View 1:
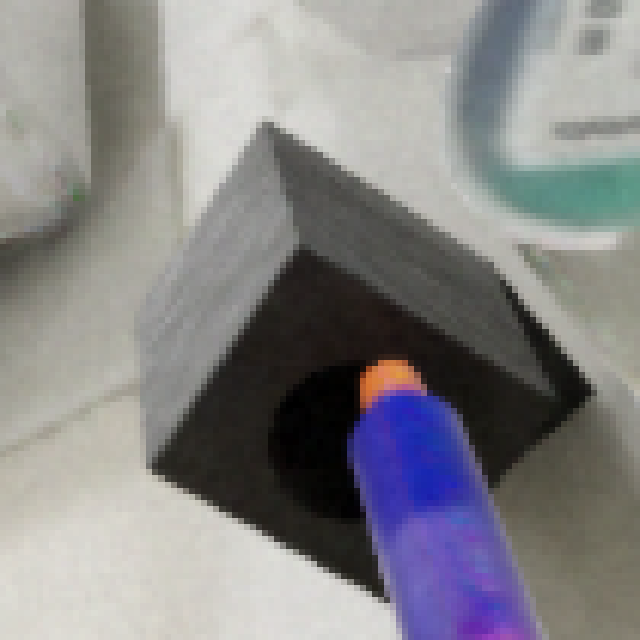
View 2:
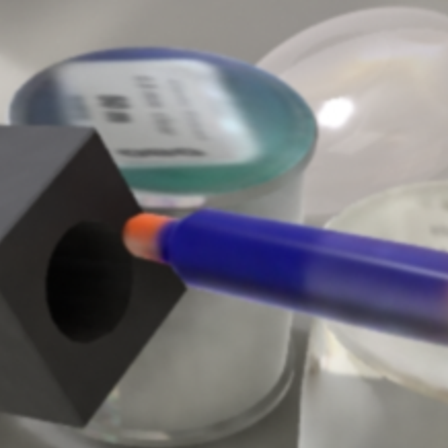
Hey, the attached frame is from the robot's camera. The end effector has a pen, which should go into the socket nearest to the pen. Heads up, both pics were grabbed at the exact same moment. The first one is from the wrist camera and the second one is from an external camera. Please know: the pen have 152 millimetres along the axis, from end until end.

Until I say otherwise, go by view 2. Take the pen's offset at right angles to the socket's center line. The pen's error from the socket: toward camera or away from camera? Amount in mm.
Away from camera, 3.8 mm.
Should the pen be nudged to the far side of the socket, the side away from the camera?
No
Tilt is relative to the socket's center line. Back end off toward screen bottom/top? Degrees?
Toward screen bottom, 5°
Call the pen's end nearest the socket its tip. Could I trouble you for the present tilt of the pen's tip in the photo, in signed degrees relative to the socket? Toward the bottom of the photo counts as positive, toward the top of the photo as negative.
-5°
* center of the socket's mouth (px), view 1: [354, 443]
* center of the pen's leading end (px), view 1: [388, 380]
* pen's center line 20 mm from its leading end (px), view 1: [425, 489]
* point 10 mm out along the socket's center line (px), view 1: [366, 487]
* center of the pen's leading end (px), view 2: [133, 233]
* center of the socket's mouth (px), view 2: [90, 281]
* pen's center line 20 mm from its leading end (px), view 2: [253, 258]
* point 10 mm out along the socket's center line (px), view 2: [147, 287]
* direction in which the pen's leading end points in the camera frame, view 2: [-0.73, -0.07, 0.68]
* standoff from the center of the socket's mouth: 3.0 mm
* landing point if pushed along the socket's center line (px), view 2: [116, 231]
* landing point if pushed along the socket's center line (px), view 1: [384, 368]
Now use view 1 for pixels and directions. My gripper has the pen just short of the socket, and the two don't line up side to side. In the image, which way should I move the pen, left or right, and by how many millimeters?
Left, 4.5 mm
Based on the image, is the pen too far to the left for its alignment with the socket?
No
